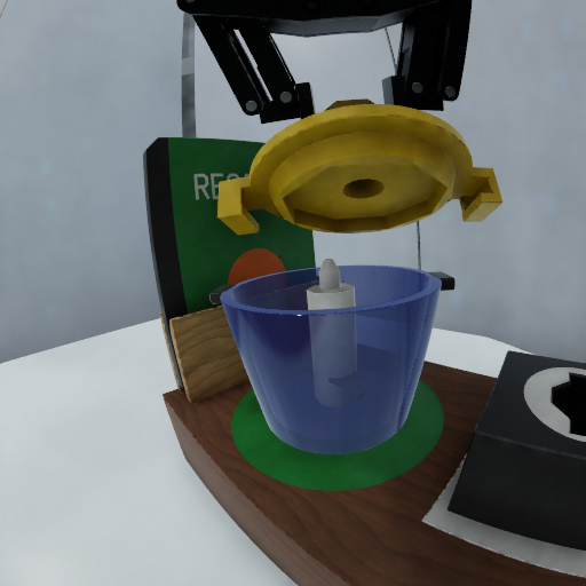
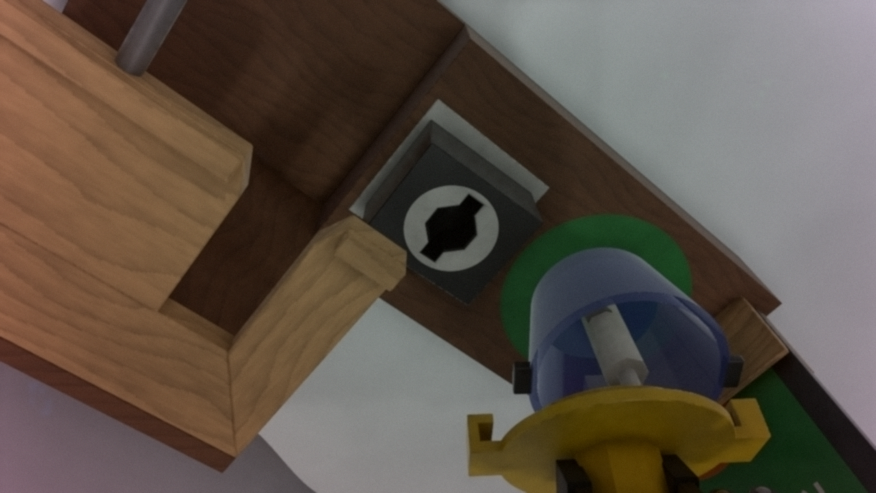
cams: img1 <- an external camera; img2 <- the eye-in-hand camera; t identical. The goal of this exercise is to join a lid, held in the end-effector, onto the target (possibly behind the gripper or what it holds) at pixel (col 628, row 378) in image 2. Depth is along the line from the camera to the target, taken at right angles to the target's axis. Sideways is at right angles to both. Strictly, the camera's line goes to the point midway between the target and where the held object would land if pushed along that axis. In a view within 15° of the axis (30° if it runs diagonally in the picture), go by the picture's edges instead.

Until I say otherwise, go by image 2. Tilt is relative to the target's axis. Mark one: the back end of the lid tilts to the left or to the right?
left
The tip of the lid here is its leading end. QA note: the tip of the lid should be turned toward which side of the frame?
Left
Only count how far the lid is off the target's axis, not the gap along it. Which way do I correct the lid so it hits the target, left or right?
right
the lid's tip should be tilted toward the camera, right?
no
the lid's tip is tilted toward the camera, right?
yes
